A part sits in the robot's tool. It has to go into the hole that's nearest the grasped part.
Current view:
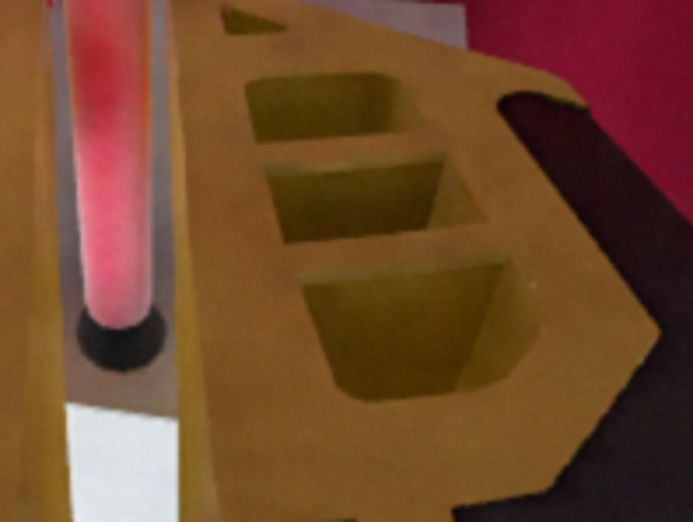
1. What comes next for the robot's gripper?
Move the part 2.4 mm toward the viewer. Then guide it straight in.
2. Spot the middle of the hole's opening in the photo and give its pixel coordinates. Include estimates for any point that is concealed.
[121, 332]
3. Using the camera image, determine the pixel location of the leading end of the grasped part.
[118, 302]
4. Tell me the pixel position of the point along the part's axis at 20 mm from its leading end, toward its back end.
[114, 191]
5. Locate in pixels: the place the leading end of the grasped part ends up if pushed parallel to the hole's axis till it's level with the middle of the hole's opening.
[118, 314]
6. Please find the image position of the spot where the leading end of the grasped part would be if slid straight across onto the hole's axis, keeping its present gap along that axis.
[121, 320]
